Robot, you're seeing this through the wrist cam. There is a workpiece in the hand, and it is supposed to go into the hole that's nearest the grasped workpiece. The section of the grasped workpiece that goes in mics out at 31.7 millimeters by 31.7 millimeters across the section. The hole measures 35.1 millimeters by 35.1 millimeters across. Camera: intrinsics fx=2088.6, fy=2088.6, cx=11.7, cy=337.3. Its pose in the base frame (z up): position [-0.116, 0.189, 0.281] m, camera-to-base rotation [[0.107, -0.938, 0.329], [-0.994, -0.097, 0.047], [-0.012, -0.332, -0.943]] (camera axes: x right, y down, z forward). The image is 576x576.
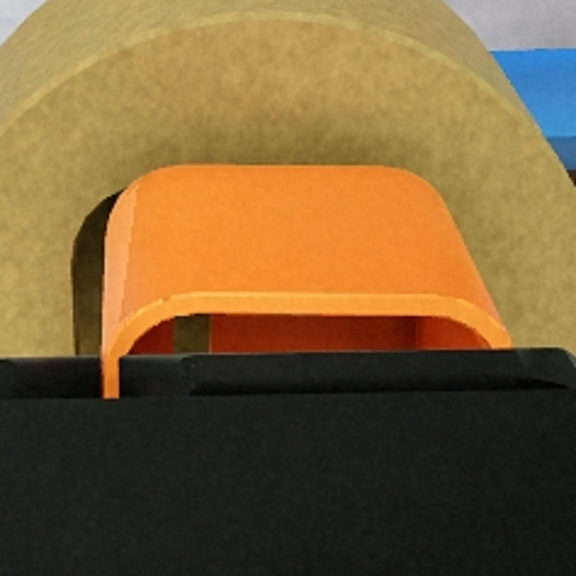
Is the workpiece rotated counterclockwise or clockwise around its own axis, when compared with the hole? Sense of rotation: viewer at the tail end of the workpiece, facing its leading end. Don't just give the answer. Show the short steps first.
Across its leading end, its midline runs from (106, 318) to (441, 321)
Matched to the hole, that would run from (106, 324) to (441, 315)
So it's rolled about 2° clockwise
So: clockwise
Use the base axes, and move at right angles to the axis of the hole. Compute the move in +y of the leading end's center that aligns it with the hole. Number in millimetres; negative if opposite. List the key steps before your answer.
Move right ≈ -2.1 mm, along [0.23, -0.96, 0.16]
Move away from the camera ≈ 4.8 mm, along [-0.70, -0.28, -0.66]
y: -2.1 × -0.96 + 4.8 × -0.28 = 0.7 mm
So: 0.7
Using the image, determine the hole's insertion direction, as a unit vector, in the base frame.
[0.67, 0.04, -0.74]
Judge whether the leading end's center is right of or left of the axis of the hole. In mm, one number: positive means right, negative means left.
2.1
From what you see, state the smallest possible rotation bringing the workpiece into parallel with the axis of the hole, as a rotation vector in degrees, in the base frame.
[0, -1, 0]
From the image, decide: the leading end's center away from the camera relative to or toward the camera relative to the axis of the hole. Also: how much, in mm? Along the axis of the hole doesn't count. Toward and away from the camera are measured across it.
4.8 mm toward
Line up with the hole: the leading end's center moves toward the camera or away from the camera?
away
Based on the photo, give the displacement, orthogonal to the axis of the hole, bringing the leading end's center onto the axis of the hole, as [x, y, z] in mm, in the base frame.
[-3.8, 0.7, -3.5]
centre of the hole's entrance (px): (256, 352)
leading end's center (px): (273, 320)
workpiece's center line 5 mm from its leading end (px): (277, 340)
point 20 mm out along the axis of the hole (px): (272, 443)
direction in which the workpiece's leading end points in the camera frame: [0.05, -0.38, 0.93]
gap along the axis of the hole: 4.1 mm
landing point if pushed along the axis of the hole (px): (270, 303)
